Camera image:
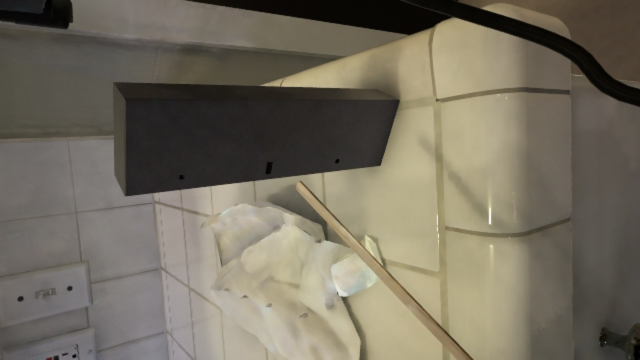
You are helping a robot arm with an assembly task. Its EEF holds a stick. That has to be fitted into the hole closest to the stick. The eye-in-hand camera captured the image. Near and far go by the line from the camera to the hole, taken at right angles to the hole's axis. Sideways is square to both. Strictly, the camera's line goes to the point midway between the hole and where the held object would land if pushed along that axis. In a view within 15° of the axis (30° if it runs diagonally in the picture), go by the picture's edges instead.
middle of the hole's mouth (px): [269, 168]
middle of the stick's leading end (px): [297, 184]
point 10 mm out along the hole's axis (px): [278, 177]
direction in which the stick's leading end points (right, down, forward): [-0.65, -0.65, 0.40]
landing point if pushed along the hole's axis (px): [270, 159]
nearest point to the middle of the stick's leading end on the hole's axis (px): [296, 194]
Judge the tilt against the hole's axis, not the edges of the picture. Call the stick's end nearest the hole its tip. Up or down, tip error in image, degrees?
Up 3°
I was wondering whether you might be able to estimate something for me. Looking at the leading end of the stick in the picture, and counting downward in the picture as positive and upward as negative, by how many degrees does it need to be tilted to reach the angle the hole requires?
+3°
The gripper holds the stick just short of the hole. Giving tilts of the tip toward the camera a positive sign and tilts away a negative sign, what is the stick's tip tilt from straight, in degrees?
+20°
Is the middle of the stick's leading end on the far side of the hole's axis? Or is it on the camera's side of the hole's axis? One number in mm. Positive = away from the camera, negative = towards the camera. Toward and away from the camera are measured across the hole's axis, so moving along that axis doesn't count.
-3
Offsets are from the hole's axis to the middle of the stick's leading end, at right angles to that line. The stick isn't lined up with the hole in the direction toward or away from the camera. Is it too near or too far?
Too near
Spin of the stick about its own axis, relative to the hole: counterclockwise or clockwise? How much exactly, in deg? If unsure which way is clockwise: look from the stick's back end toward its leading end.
Can't tell exactly from this view: somewhere between 4° clockwise and 26° counterclockwise. A closer look or another angle would help.
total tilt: 20°
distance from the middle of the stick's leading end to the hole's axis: 5 mm
